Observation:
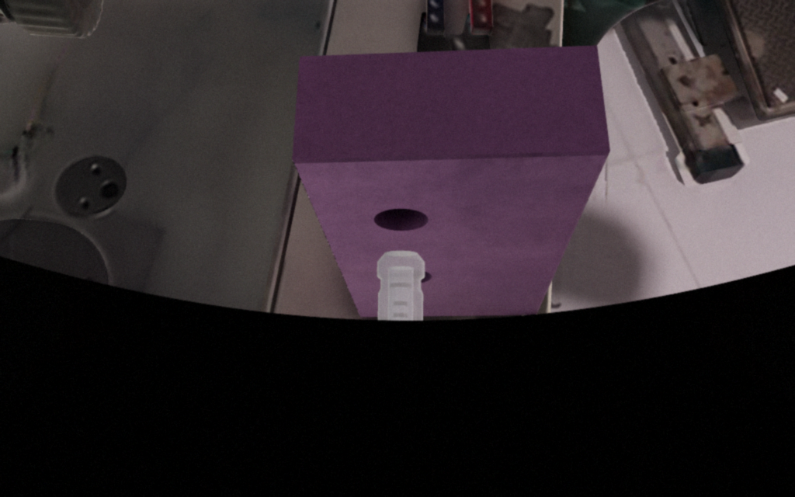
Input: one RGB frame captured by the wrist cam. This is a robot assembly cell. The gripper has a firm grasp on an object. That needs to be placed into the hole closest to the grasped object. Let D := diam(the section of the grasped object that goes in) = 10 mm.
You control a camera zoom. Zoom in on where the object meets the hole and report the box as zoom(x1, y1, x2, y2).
zoom(290, 160, 470, 340)
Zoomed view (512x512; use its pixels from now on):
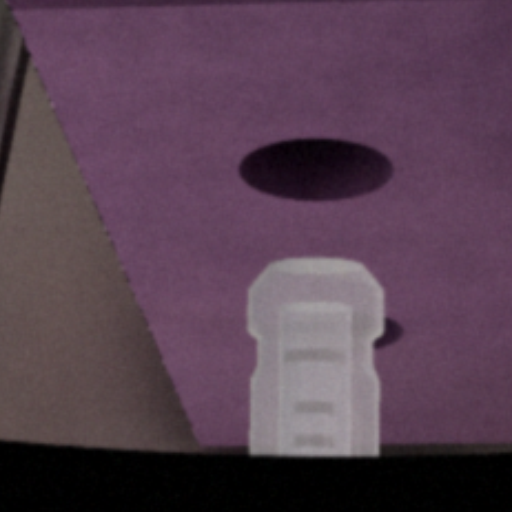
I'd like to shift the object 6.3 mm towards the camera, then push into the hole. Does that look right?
No. That move goes the wrong way. Swing the object's tail end 11° towards the camera, pivoting on its leading end. Shift the object 6.3 mm away from the camera. Then push it straight in.
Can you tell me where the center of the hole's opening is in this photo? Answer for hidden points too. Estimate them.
[316, 170]
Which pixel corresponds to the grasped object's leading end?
[316, 266]
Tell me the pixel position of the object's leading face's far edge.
[316, 277]
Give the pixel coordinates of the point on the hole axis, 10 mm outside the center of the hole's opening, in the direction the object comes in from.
[315, 289]
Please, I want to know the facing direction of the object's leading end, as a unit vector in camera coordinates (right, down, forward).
[0.01, -0.98, 0.18]
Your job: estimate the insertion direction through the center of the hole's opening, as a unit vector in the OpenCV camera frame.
[0.01, -0.93, 0.37]
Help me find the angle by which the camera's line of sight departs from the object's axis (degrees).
80
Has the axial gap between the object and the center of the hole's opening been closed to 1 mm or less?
no
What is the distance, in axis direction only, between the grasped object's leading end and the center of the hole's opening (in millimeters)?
10.5
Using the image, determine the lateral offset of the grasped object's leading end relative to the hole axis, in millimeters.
6.3
